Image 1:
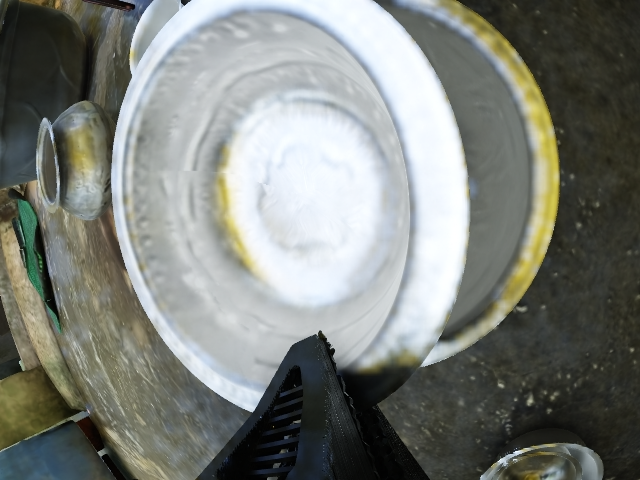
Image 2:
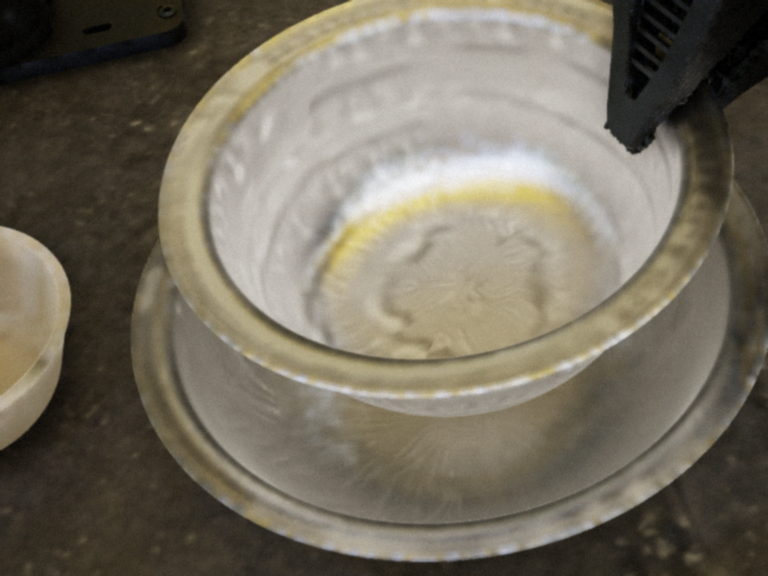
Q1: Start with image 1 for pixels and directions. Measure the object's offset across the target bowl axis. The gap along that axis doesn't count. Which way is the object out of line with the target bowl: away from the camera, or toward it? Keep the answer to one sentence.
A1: It is out of line away from the camera.

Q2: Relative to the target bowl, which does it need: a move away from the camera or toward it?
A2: toward

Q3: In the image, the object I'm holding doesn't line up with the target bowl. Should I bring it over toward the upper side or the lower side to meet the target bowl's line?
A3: upper
